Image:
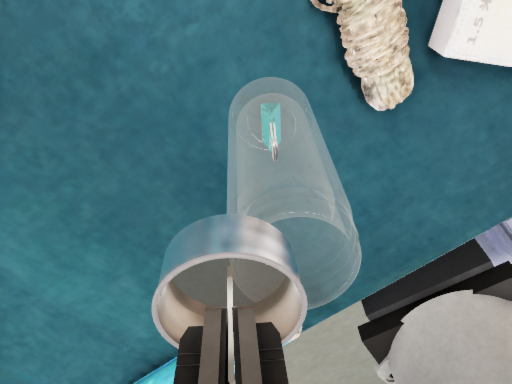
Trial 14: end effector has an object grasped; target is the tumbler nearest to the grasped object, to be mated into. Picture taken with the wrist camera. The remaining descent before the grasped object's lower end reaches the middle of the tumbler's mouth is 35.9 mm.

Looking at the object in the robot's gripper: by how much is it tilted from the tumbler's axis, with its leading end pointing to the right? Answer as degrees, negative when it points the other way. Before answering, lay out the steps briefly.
Leading end at (229, 266)
30 mm back along its center line: (230, 333)
If it were straight, that would be at (229, 330)
The difference has a component of 1.1 px to the right
At about 3.24 px/mm, that's 1.1 / 3.24 = 0.3 mm
Its tail end leans asin(0.3 / 30) = 1° that way, so its leading end points to the left
=> -1
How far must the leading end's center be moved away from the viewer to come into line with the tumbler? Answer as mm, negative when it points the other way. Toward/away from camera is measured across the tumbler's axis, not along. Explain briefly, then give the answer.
Leading end at (229, 266), tumbler at (296, 265)
Gap along the axis ≈ 35.9 mm
Pushed straight in, it lands at (230, 211)
Its miss has a component of 60.1 px toward the viewer
Scale that way ≈ 1.78 px/mm
Offset = 60.1 / 1.78 = 33.8 mm
=> 33.8
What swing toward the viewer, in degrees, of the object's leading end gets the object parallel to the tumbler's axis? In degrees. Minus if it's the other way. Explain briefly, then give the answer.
If it were straight, the object would be seen about 41° from end-on
It's seen about 43° from end-on
Its tail end leans 43 - 41 = 2° away from the viewer, so its leading end points toward the viewer
=> -2
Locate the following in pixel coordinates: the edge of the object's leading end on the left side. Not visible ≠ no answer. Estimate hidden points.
(164, 273)
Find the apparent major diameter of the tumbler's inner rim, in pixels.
117 px
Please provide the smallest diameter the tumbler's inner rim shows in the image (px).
88 px
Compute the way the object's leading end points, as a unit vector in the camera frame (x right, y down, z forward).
[-0.06, -0.55, 0.83]
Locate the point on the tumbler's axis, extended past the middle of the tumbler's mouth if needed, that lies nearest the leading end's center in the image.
(307, 324)
